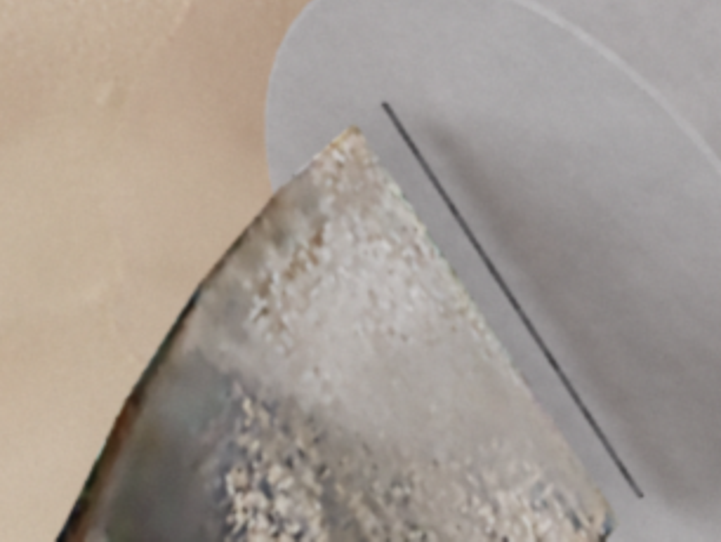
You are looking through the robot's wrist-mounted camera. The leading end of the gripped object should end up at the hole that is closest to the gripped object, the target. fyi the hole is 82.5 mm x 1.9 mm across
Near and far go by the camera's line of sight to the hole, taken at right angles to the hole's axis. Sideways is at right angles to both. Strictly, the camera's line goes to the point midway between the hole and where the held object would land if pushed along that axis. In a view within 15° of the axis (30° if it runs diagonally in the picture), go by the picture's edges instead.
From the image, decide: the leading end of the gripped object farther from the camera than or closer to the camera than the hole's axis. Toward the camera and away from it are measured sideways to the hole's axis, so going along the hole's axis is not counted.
closer
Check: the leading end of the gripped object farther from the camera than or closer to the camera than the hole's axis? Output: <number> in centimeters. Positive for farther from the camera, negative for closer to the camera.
-0.25
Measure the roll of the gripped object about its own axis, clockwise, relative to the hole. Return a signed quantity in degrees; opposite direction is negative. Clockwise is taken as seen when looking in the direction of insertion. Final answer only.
0
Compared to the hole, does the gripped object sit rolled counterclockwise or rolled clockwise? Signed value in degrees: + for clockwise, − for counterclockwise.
0
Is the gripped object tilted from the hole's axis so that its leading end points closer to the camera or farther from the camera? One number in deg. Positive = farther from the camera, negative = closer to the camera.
+15
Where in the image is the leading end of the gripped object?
(487, 324)
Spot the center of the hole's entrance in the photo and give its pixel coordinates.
(512, 300)
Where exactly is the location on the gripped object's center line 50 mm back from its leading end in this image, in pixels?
(314, 502)
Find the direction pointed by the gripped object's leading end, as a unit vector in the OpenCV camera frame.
[0.42, -0.30, 0.85]
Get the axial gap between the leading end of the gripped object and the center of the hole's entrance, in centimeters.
0.86 cm
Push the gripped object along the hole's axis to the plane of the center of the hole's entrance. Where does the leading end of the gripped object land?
(519, 296)
